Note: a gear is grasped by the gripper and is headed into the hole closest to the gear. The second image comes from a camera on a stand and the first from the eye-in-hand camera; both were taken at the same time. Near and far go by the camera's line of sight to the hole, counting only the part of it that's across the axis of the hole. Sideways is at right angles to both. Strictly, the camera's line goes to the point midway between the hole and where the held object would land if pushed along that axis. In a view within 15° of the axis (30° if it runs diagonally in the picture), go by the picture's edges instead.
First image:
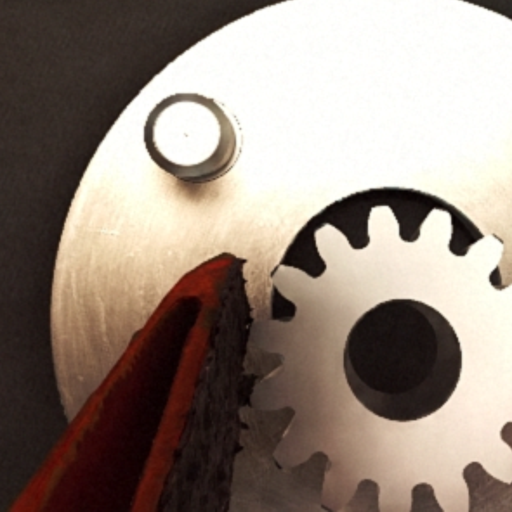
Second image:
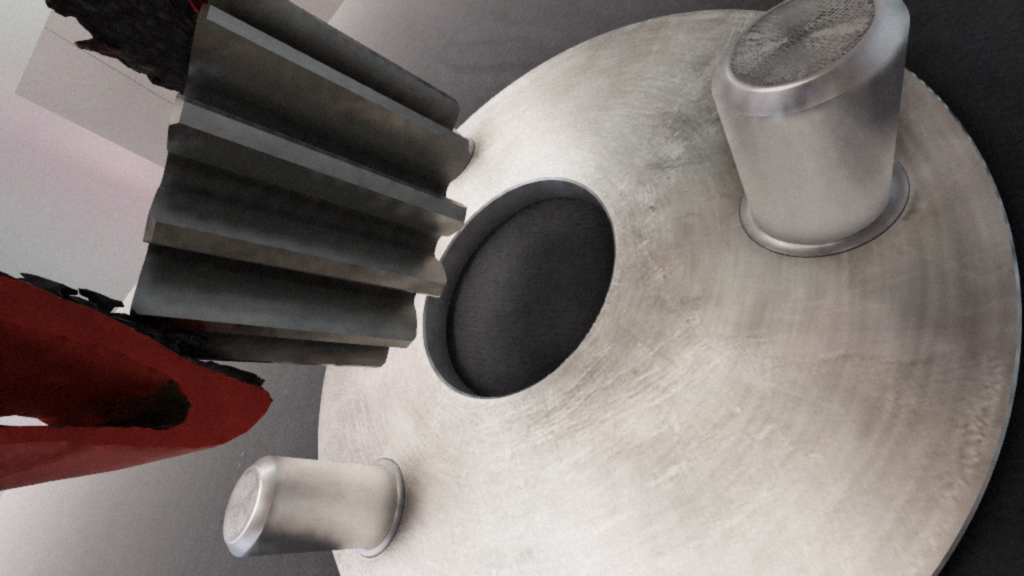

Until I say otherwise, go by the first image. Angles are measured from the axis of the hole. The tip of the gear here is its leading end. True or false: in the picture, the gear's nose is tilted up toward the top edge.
False
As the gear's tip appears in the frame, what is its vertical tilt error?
Tip tilted down
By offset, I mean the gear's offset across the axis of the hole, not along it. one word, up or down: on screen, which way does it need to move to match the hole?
up
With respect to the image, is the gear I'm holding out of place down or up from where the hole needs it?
down
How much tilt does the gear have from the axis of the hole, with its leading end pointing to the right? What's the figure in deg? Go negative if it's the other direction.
9
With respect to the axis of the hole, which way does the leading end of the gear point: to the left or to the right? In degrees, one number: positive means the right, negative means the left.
9
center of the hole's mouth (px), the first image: x=390, y=305
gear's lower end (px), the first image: x=392, y=347
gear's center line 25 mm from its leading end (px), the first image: x=402, y=358
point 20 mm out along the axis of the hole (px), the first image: x=413, y=328
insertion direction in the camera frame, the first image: [-0.18, 0.00, 0.98]
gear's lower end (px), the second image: x=391, y=228
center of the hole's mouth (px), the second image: x=503, y=277
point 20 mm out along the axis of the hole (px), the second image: x=434, y=231
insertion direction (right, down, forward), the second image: [0.61, 0.40, 0.69]
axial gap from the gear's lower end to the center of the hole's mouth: 29.3 mm
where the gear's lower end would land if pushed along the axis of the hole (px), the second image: x=507, y=299
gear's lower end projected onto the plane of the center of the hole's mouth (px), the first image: x=363, y=309
